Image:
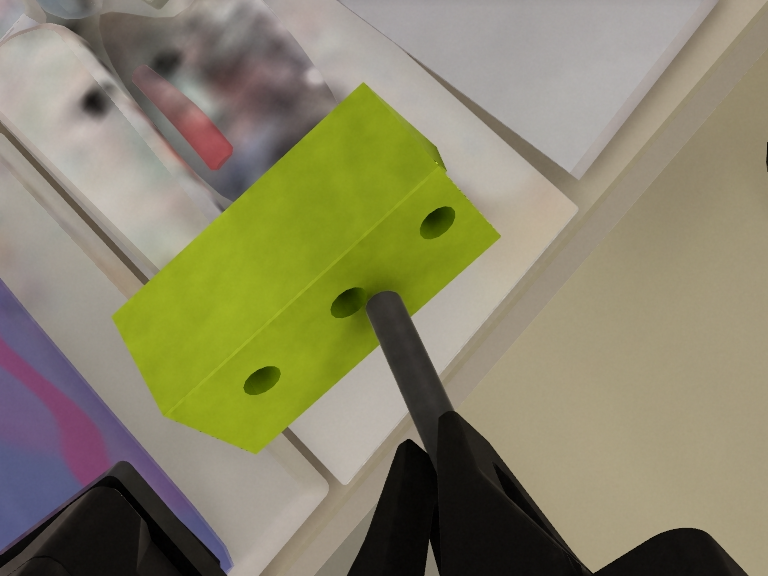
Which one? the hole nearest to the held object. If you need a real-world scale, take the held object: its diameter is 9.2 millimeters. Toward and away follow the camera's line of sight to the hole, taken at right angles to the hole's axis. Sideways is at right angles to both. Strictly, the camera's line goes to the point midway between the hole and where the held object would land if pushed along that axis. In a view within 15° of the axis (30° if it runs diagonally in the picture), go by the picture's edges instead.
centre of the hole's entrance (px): [348, 302]
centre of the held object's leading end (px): [382, 302]
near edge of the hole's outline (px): [341, 293]
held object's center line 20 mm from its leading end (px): [410, 364]
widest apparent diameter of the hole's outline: 42 px
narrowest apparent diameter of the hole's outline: 23 px
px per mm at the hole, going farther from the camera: 2.4
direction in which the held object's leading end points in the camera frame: [-0.32, -0.69, 0.65]
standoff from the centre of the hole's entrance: 2.9 mm
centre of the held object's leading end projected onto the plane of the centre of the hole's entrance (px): [376, 294]

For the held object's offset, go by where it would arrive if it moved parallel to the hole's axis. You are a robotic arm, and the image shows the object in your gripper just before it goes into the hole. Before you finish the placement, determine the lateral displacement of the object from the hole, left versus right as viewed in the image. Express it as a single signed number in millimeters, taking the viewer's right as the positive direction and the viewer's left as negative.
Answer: +6.5 mm

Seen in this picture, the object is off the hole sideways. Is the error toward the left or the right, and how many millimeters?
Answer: Toward the right, 6.5 mm

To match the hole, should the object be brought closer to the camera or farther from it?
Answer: Closer

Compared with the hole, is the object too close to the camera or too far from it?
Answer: Too far

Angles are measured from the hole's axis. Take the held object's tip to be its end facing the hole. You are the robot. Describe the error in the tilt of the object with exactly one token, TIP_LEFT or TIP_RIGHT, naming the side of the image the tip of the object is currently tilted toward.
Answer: TIP_RIGHT

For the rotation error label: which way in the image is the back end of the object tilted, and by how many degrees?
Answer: Left, 10°

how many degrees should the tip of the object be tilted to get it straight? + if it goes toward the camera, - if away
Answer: +6°
